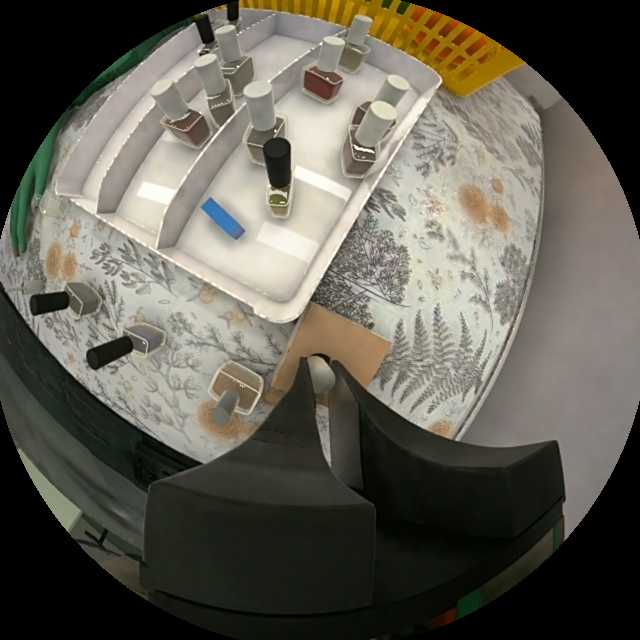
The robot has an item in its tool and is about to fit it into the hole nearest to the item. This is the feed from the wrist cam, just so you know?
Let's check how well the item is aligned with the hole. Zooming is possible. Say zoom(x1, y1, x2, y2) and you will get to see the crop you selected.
zoom(270, 330, 370, 430)
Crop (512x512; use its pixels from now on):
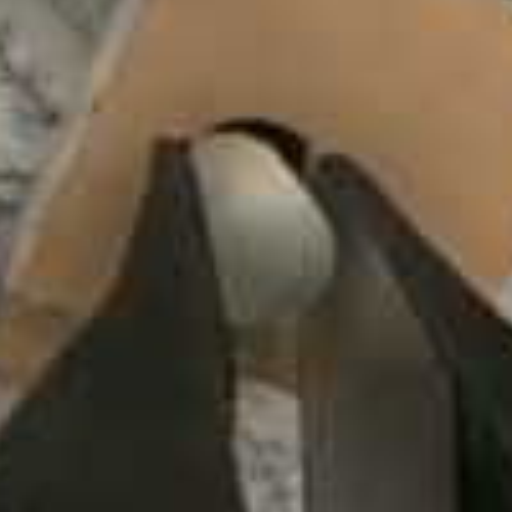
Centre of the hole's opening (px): x=247, y=196
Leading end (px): x=228, y=193
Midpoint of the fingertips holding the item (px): x=252, y=131
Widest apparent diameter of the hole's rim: 165 px
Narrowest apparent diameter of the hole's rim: 150 px
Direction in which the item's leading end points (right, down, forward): [-0.13, -0.02, 0.99]
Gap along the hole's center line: 1.3 mm
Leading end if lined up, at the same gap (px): x=249, y=200
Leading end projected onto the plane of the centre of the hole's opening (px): x=227, y=189
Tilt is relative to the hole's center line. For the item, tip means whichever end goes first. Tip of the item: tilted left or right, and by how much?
Left by 3°
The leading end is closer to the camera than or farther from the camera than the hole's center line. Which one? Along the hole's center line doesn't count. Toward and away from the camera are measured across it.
Closer
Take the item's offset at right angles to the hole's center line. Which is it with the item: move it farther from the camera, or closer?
Move it farther from the camera, 1.6 mm.
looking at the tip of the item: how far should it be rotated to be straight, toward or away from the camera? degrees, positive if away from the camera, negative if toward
-8°
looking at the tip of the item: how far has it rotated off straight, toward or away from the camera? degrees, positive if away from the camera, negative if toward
+8°
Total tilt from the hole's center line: 9°
